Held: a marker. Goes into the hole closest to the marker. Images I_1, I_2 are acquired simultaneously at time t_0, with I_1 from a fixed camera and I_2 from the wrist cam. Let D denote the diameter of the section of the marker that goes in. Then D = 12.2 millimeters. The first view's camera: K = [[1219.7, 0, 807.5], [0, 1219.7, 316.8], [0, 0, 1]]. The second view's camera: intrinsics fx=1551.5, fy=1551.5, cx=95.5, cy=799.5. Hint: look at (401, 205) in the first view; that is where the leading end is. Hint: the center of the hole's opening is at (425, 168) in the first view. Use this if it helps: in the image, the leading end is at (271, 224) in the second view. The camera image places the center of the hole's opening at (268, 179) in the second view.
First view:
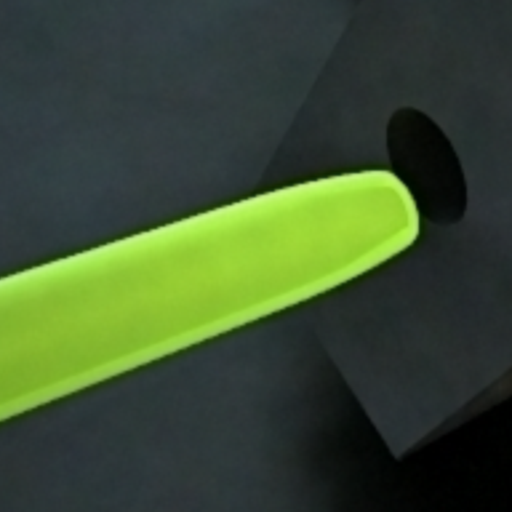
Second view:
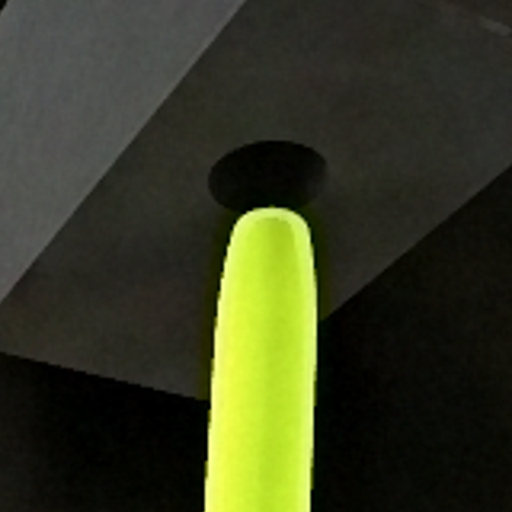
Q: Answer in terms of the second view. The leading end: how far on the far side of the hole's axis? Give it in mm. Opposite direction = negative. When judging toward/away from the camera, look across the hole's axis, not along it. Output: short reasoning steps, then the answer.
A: The second view: leading end at (271, 224), hole at (268, 179)
The first view: leading end at (401, 205), hole at (425, 168)
Let g be the gap along the axis, d the offset away from the second view's camera, and s the offset to the right in the second view
s ≈ 0.2 mm
In the second view it looks 5.1 mm out along the axis: 0.82 g + 0.57 d = 5.1
In the first view it looks 2.9 mm across the axis (down is positive): 0.76 d + 0.65 s = 2.9
Solving: g = 3.7 mm, d = 3.6 mm
So: 3.6
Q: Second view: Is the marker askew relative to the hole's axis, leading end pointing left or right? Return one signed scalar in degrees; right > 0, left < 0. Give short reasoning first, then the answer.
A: Leading end at (271, 224)
30 mm back along its center line: (259, 454)
If it were straight, that would be at (279, 452)
The difference has a component of 20.3 px left
At about 8.56 px/mm, that's 20.3 / 8.56 = 2.4 mm
Its rear end leans asin(2.4 / 30) = 5° that way, so its leading end points right
So: 5
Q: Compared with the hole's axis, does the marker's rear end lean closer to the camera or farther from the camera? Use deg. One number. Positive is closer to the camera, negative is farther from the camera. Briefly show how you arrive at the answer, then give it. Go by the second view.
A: If it were straight, the marker would be seen about 57° from end-on
It's seen about 58° from end-on
Its rear end leans 58 - 57 = 1° farther from the camera, so its leading end points closer to the camera
So: -1
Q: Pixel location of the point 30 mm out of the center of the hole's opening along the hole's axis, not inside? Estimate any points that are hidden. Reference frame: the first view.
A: (176, 266)
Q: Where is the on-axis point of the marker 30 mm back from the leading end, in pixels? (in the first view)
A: (135, 300)
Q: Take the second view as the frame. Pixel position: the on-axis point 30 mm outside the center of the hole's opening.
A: (276, 408)
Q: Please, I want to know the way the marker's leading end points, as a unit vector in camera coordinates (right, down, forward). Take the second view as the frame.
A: [0.07, -0.98, 0.20]
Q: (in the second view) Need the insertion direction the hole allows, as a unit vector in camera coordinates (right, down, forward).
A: [-0.01, -0.97, 0.23]
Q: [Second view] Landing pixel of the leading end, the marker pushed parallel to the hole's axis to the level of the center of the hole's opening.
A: (270, 197)
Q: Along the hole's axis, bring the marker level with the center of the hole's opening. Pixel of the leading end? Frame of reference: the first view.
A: (427, 194)
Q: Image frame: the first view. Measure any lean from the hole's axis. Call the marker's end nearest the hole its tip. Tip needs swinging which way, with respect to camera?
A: Away from the camera.
